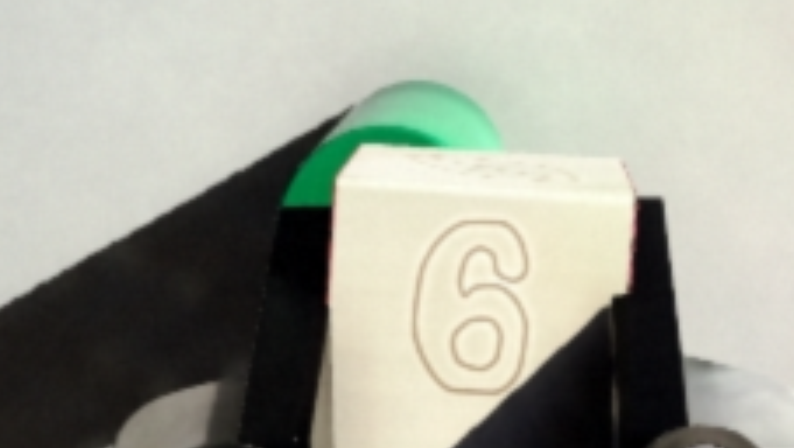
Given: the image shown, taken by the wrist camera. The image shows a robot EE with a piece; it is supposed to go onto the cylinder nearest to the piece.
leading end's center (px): (483, 274)
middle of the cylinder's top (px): (384, 237)
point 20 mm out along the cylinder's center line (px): (368, 272)
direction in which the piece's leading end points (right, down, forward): [-0.05, -0.11, 0.99]
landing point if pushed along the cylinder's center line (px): (489, 236)
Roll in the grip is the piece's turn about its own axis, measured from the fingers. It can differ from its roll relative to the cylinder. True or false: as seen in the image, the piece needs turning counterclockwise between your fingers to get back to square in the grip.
True
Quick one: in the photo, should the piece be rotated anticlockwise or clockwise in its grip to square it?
It should be rotated anticlockwise in its grip.
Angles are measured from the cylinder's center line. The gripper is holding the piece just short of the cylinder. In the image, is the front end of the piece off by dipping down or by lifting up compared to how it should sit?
down
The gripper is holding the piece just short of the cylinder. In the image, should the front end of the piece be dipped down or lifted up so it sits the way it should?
up
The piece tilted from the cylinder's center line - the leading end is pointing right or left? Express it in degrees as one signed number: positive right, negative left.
-1
